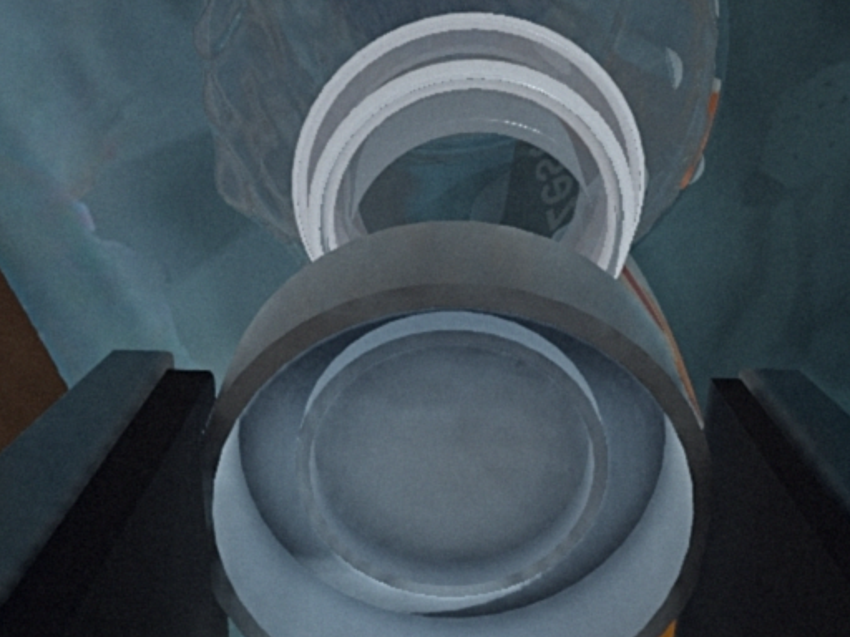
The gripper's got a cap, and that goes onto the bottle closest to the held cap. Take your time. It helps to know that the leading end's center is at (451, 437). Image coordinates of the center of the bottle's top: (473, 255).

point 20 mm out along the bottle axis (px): (481, 355)
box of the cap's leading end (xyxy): [222, 216, 680, 616]
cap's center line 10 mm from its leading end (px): (451, 511)

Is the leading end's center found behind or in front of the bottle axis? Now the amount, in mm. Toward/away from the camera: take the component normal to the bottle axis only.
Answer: 2.8 mm in front

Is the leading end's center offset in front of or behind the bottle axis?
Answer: in front
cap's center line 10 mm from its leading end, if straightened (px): (454, 523)

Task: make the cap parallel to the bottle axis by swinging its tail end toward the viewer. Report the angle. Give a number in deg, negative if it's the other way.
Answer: -6

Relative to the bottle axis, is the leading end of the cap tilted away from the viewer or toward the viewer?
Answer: away
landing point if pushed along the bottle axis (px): (443, 231)

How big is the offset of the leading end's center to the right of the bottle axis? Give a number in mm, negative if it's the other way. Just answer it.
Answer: -2.9
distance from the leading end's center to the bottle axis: 4.1 mm
